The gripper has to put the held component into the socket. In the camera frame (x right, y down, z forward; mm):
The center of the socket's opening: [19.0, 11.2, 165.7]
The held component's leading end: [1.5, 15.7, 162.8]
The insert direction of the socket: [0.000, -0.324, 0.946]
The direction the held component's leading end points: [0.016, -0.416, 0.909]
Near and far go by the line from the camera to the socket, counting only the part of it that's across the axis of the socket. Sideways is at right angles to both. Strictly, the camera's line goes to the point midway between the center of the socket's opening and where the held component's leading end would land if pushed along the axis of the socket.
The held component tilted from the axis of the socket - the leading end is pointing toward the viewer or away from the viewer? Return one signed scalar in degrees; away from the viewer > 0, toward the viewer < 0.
-5

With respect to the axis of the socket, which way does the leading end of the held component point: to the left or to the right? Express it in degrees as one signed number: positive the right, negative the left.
+2

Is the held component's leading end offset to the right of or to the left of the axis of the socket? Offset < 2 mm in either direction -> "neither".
Left

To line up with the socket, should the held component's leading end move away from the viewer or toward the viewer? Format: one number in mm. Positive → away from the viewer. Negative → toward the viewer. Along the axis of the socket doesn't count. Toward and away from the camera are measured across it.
-0.6
